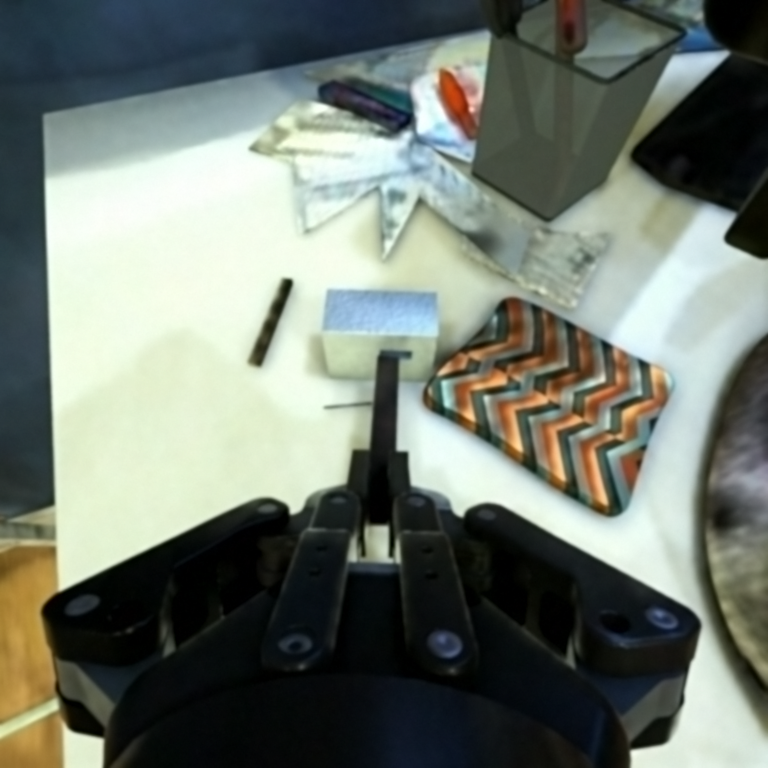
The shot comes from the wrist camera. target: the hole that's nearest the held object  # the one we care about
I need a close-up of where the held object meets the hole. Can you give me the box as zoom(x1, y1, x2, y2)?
zoom(340, 300, 470, 430)
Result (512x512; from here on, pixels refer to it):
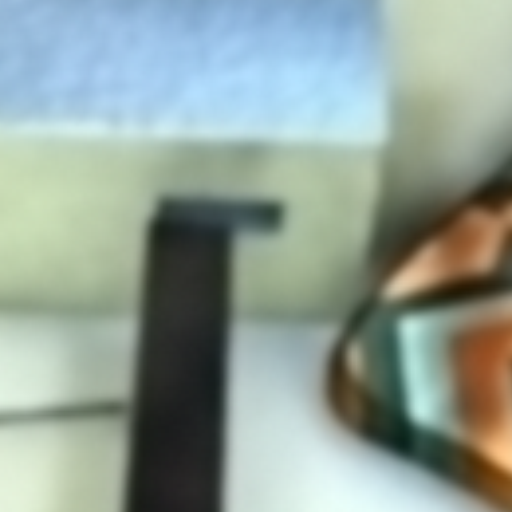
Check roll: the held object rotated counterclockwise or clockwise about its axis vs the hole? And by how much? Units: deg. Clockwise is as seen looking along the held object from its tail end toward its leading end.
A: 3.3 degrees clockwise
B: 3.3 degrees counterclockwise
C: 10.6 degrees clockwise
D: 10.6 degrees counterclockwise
C
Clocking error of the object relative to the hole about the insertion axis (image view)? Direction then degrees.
CW 10.6 deg
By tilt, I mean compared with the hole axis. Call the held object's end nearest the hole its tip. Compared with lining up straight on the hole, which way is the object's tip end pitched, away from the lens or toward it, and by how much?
Away from the lens, 10.8°
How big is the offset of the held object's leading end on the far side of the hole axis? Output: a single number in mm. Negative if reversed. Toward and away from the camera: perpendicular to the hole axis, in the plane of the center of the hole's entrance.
-5.0
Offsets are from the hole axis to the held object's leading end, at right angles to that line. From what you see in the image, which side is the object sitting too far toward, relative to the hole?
The left
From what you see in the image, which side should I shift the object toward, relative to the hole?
The right
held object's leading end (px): (189, 225)
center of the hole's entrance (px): (219, 216)
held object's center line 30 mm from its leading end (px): (180, 419)
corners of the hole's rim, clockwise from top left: (154, 196), (286, 201), (282, 235), (154, 231)
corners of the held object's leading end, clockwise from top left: (148, 212), (233, 227), (229, 238), (145, 224)
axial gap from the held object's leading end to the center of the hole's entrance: 4.9 mm
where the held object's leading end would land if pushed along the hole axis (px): (190, 192)
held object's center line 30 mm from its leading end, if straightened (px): (180, 447)
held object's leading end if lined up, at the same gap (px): (218, 249)
